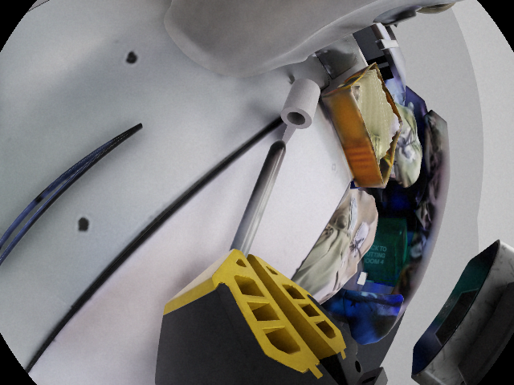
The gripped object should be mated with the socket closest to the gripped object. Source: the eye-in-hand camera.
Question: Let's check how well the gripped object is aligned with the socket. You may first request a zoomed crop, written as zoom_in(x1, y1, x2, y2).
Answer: zoom_in(240, 80, 350, 190)
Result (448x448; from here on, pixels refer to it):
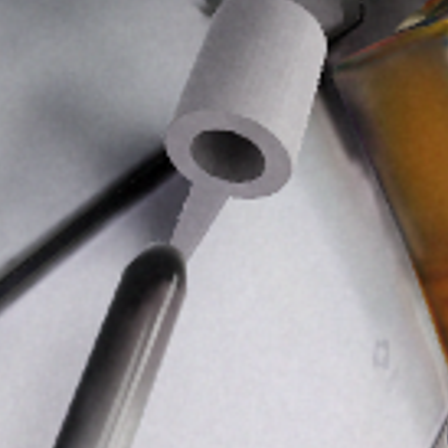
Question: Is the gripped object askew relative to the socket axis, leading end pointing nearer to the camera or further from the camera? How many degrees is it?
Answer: 1° nearer
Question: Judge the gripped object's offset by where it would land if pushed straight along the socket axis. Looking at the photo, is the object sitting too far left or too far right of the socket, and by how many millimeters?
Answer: Too far left, 3.7 mm
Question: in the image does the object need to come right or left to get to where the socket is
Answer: right
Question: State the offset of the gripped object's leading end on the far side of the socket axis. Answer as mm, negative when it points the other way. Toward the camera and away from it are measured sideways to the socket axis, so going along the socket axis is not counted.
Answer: 3.7
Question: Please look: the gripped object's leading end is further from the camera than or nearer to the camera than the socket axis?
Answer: Further
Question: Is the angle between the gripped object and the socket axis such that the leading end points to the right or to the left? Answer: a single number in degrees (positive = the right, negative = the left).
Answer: 0
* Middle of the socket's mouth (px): (227, 156)
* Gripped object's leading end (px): (165, 254)
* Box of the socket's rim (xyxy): [190, 129, 265, 183]
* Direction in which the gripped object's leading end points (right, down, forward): [0.35, -0.90, 0.26]
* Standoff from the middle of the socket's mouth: 17.8 mm
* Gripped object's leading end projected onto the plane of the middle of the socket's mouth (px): (199, 163)
